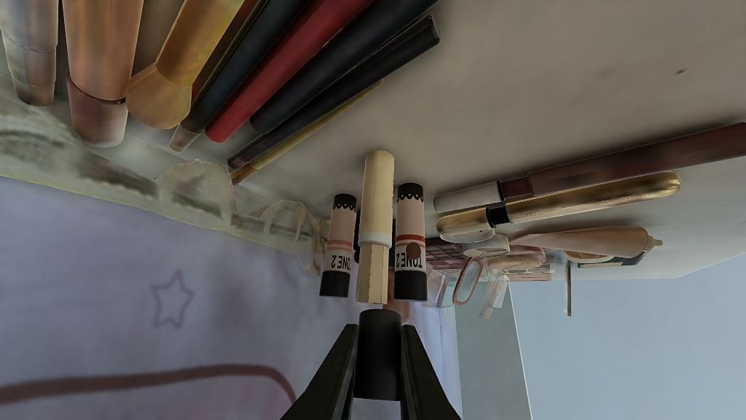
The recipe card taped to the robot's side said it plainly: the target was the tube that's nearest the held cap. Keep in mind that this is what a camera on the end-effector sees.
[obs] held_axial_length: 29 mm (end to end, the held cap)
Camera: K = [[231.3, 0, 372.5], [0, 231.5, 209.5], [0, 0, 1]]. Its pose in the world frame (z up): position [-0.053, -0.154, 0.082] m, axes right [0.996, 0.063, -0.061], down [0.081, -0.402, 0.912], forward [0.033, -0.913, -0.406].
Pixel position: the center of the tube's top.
[371, 303]
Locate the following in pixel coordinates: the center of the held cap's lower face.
[380, 314]
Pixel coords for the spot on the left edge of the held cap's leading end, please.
[359, 313]
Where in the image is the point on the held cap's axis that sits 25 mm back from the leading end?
[377, 385]
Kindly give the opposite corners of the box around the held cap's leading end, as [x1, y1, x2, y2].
[359, 308, 401, 319]
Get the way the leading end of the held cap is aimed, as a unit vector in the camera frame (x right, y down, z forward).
[0.06, -0.78, 0.62]
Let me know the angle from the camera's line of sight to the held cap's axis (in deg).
75.9°
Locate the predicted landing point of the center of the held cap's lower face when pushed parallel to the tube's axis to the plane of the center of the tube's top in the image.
[381, 303]
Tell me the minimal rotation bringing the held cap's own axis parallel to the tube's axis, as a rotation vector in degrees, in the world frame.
[14, 1, 0]
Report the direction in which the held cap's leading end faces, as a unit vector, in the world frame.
[0.02, -0.25, -0.97]
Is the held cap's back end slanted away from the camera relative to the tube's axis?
no
